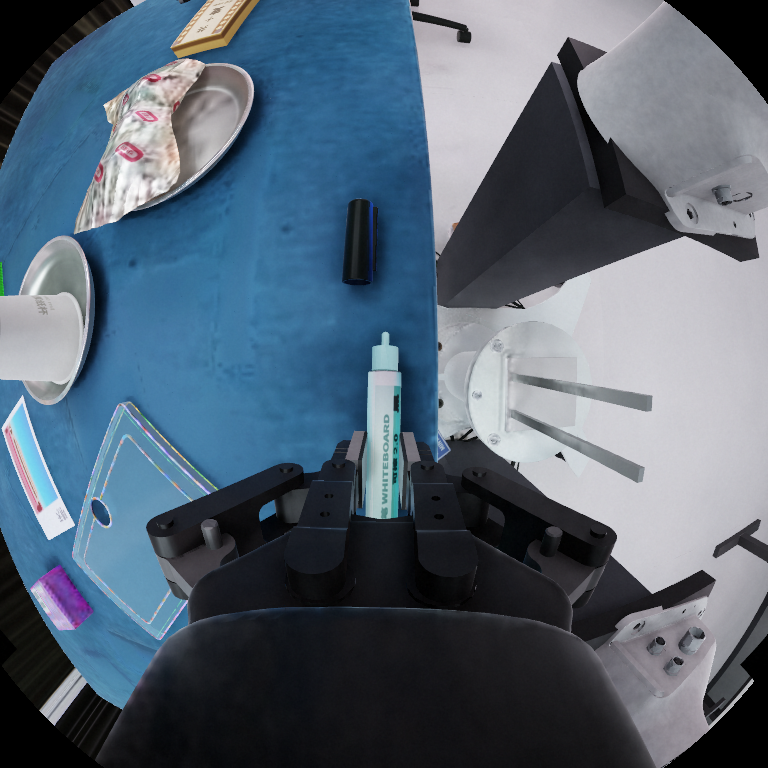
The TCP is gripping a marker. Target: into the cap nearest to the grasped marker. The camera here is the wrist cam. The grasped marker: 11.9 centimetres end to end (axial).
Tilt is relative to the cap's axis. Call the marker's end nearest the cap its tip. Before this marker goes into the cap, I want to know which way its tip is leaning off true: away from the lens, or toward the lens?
Away from the lens

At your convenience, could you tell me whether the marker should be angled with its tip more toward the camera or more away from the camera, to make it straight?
Toward

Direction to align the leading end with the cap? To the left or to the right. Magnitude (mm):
14.8 mm left

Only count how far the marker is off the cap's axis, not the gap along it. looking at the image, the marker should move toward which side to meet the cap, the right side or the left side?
the left side

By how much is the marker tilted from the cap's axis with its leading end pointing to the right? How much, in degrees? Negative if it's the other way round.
+0.3

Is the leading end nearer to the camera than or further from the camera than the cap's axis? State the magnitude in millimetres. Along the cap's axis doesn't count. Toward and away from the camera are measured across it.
Hard to tell from this view: probably between 13.0 mm nearer and 3.0 mm nearer. I'd look again from closer, or from another side.

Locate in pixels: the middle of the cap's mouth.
[357, 282]

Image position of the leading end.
[385, 331]

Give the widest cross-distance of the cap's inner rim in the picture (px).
27

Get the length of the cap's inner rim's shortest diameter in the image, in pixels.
6

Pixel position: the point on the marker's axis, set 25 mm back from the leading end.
[384, 382]

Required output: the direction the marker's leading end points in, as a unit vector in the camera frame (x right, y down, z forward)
[0.02, -1.00, 0.06]

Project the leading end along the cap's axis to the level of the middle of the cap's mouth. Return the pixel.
[386, 279]

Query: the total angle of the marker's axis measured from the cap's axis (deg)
8.8
